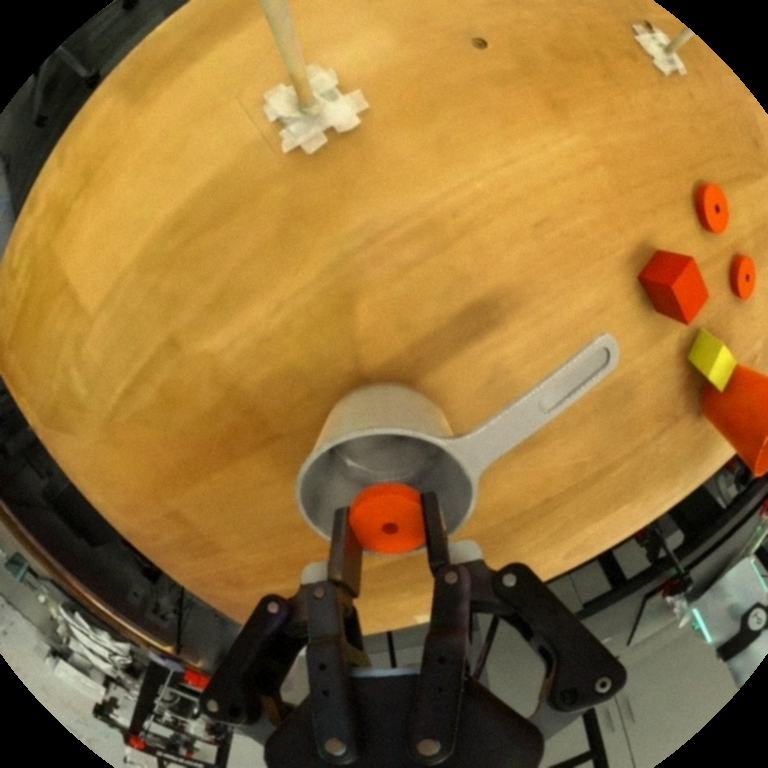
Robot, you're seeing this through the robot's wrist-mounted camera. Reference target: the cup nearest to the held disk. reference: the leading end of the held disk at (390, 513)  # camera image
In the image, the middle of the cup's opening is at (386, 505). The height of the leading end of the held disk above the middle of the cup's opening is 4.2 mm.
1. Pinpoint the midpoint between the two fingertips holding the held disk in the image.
(389, 511)

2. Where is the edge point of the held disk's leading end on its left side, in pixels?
(350, 512)

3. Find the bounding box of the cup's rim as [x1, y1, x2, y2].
[300, 434, 472, 553]

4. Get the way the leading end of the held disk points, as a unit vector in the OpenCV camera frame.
[0.04, -0.33, 0.94]

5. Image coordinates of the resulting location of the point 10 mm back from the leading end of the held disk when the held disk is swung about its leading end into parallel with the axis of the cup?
(390, 529)

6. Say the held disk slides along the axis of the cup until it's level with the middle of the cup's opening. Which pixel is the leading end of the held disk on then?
(390, 506)

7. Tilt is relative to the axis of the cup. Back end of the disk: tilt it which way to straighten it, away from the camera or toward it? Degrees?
Away from the camera, 6°

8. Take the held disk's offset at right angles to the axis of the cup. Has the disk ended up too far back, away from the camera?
Yes

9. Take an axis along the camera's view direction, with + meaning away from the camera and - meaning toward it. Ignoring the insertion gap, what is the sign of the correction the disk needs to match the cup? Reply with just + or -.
-

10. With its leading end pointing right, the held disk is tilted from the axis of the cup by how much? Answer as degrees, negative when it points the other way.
2

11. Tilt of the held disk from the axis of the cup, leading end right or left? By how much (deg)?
2° right

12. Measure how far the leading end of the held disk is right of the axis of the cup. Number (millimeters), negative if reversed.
1.7

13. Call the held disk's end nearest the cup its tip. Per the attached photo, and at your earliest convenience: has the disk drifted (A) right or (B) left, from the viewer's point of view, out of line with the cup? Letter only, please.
A

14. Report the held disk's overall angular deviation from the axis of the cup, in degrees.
6

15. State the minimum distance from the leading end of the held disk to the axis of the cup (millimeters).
2.1
